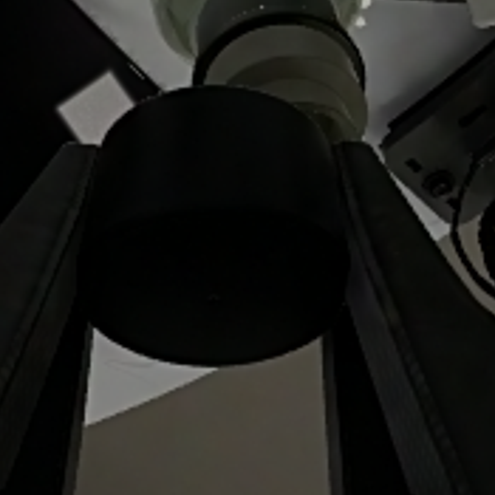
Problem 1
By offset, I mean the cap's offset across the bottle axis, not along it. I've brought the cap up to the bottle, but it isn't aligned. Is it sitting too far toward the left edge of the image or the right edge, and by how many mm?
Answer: The left edge, 10.8 mm
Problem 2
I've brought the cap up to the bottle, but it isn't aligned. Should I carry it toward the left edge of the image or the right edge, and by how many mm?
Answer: The right edge, 10.8 mm
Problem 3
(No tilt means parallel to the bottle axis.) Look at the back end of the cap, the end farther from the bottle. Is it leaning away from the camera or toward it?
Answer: Away
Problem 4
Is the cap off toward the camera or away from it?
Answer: toward
